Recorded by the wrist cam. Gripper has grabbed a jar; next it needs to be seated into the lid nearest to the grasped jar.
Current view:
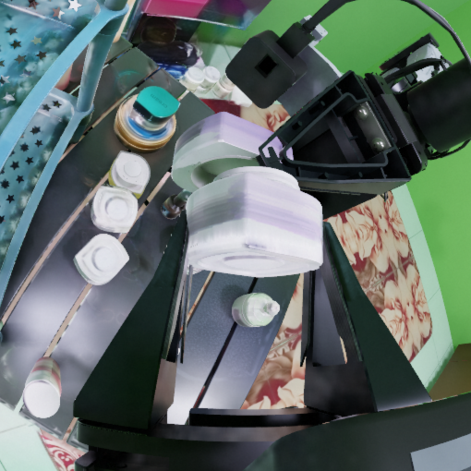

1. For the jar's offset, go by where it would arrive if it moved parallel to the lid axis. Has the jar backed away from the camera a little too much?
No
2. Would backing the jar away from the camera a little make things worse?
No
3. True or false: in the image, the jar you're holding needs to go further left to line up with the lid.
True
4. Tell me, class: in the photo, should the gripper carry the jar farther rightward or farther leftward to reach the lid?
It should carry it farther leftward.
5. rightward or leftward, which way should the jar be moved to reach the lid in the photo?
leftward
